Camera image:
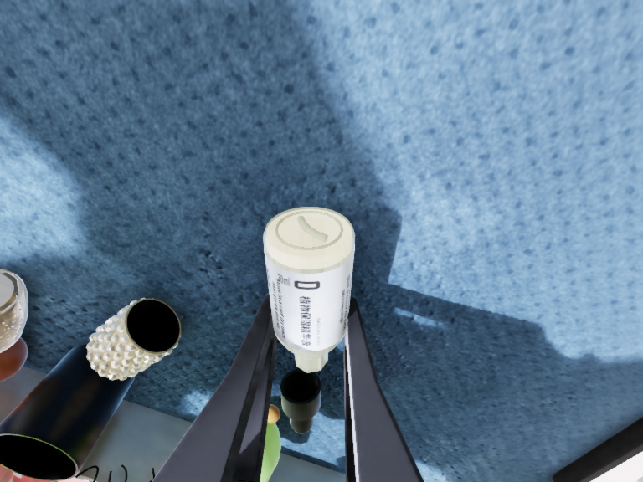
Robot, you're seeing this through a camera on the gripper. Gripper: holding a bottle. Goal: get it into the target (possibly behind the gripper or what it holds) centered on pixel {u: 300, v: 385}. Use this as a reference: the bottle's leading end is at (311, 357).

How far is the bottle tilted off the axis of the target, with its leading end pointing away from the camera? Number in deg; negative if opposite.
+7.2

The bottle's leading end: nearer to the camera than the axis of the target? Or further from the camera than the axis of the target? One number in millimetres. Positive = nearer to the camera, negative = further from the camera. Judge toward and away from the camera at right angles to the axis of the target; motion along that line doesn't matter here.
+1.7

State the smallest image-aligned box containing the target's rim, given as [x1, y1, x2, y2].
[283, 371, 318, 401]

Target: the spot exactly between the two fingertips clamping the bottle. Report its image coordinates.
(311, 300)

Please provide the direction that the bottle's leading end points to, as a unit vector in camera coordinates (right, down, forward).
[-0.01, 0.80, 0.60]

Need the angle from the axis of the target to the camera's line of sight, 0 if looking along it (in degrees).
36.6°

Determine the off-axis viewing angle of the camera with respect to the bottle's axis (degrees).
33.6°

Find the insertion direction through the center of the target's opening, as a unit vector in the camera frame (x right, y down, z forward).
[-0.01, 0.87, 0.49]

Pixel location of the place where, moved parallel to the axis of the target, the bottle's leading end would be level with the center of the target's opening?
(311, 388)

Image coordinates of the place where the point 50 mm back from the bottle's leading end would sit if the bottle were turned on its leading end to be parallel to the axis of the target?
(310, 254)
